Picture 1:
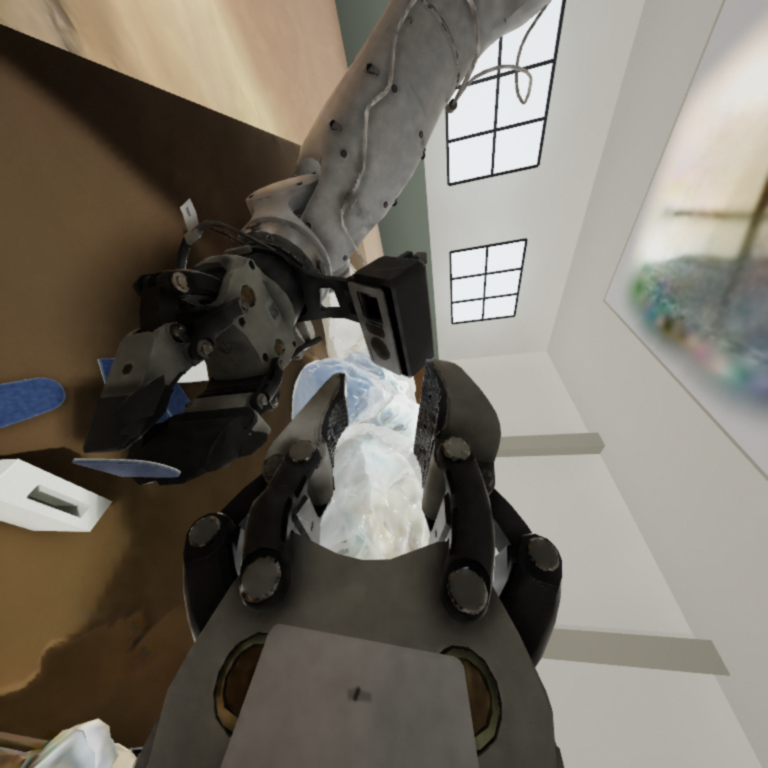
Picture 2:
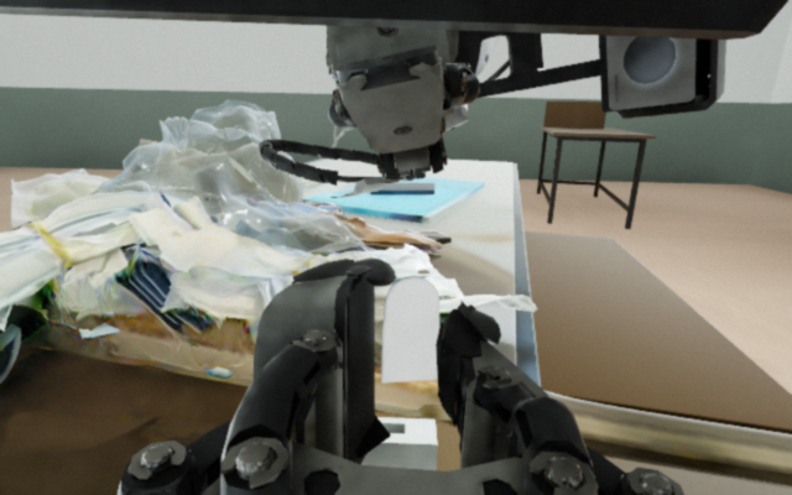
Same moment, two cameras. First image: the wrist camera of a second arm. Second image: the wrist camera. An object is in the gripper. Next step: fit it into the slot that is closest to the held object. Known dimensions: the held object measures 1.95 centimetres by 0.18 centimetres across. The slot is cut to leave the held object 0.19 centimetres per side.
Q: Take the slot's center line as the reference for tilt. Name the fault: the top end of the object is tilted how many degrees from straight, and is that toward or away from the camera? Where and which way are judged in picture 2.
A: 2.6 degrees away from the camera
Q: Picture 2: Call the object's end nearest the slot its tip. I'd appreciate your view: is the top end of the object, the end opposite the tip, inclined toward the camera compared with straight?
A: No
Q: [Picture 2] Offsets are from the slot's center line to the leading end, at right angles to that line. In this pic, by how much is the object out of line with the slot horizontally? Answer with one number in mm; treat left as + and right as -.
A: -12.1 mm
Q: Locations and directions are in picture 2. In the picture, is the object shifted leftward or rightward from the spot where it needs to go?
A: It's shifted rightward.
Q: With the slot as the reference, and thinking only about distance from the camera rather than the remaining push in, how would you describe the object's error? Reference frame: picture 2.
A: Closer to the camera than the target
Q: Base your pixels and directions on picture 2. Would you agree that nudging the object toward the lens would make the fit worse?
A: Yes
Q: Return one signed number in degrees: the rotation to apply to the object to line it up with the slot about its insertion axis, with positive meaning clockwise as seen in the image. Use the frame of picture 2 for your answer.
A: 10.9
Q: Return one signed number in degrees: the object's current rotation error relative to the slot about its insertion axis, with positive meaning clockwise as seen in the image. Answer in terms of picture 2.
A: -10.9
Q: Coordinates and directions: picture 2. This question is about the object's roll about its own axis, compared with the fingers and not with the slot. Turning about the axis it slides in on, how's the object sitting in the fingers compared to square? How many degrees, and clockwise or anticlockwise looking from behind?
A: 11.4 degrees anticlockwise
